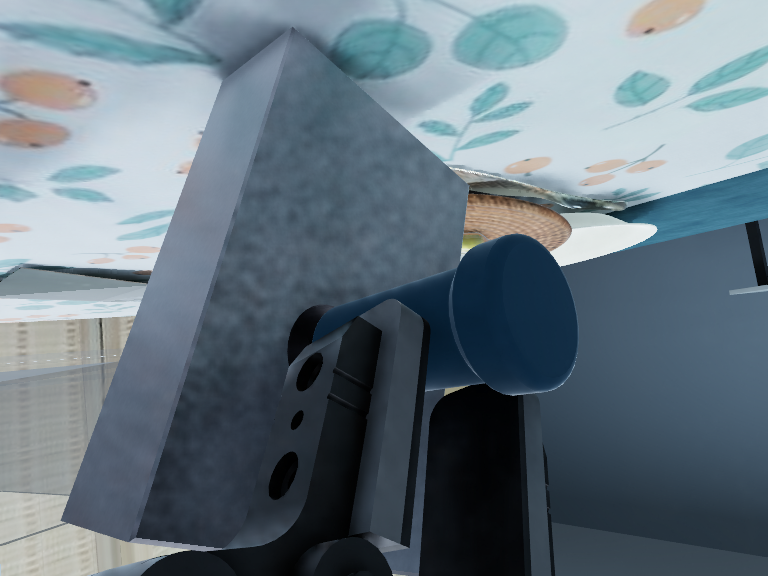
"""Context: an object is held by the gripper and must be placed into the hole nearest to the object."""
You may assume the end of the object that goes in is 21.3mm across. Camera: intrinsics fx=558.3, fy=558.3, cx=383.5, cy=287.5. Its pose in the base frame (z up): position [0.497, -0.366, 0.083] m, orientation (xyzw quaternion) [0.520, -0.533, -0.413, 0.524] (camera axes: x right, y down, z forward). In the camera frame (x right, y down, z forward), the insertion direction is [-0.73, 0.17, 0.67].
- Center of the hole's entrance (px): (327, 353)
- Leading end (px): (349, 352)
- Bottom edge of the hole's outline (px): (334, 404)
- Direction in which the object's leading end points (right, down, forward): [-0.69, 0.23, 0.68]
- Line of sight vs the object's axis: 42 degrees
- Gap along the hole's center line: 7.0 mm
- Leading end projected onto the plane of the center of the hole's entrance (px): (329, 355)
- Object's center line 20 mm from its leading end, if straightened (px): (418, 343)
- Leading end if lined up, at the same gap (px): (348, 350)

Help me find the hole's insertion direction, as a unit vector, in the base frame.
[-0.74, 0.67, 0.00]

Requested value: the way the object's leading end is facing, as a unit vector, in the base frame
[-0.77, 0.64, 0.06]

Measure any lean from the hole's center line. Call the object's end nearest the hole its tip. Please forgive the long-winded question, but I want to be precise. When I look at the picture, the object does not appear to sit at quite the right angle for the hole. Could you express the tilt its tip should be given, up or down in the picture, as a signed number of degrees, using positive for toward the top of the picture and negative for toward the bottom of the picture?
+3°

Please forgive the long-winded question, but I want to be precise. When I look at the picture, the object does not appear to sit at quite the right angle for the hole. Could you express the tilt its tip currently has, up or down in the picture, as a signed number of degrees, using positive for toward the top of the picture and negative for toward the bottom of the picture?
-3°

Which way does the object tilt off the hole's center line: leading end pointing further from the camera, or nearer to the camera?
Further

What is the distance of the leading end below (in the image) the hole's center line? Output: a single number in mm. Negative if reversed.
0.4

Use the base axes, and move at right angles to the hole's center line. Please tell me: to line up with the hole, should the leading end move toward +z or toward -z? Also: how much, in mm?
0.4 mm -z
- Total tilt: 4 degrees
